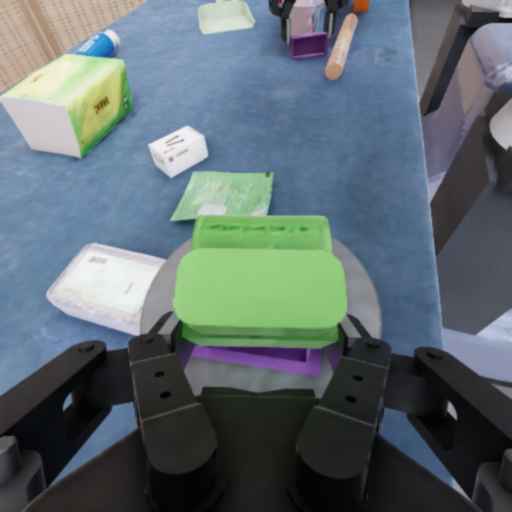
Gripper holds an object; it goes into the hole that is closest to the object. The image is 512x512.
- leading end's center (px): (260,287)
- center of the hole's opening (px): (258,300)
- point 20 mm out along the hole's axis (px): (256,283)
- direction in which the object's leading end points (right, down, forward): [0.02, 0.38, 0.93]
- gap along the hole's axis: 22 mm
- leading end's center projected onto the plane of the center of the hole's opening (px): (262,306)
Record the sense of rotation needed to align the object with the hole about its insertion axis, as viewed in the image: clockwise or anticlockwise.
clockwise
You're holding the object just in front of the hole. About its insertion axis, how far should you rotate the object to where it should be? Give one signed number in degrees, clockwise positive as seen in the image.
+8°
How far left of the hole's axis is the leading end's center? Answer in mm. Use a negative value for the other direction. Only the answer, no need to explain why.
-2
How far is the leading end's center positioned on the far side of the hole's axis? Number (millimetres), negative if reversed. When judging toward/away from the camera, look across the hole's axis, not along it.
-4
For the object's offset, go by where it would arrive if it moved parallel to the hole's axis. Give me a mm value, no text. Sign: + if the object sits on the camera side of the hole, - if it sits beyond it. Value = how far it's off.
4
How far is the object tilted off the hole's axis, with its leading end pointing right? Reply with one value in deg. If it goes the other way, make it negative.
-1
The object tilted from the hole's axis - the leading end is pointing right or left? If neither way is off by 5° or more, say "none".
none
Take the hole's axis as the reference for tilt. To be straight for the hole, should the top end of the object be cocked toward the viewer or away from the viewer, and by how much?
Away from the viewer, 15°
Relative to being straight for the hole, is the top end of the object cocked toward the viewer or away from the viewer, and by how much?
Toward the viewer, 15°
